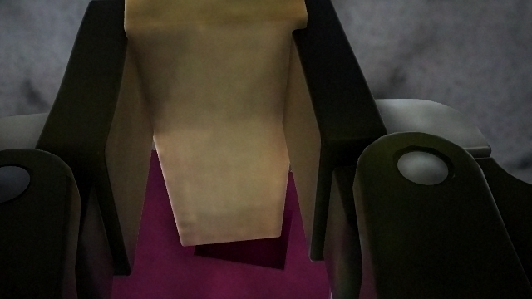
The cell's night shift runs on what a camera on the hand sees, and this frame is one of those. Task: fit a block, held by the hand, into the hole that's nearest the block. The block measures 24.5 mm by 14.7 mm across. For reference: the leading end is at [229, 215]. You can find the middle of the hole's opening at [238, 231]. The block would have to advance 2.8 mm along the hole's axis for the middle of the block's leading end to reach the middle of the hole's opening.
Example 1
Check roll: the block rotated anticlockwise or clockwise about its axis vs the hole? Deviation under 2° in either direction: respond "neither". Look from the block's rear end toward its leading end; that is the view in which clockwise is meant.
anticlockwise
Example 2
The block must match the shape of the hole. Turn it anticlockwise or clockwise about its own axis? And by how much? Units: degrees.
clockwise, 16°
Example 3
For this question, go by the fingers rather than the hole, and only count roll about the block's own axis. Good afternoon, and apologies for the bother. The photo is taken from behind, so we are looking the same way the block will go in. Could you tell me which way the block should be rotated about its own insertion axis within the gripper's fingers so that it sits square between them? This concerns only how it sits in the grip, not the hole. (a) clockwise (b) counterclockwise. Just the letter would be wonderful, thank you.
a
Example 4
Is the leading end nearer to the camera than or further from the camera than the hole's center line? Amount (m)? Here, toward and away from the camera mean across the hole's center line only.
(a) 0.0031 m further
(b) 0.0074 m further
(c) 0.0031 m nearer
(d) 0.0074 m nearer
a
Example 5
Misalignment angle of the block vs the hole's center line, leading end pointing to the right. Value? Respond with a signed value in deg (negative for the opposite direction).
+1
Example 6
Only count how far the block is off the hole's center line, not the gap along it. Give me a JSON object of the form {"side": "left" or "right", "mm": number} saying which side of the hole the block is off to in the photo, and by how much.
{"side": "left", "mm": 2.3}
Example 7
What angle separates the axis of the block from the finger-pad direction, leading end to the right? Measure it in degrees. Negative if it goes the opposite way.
0
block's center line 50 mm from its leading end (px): [221, 92]
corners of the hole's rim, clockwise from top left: [195, 194], [294, 210], [285, 270], [180, 252]
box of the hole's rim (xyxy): [180, 194, 294, 270]
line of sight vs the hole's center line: 24°
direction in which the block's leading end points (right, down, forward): [-0.03, 0.54, 0.84]
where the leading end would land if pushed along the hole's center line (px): [229, 220]
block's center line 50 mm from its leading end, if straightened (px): [224, 92]
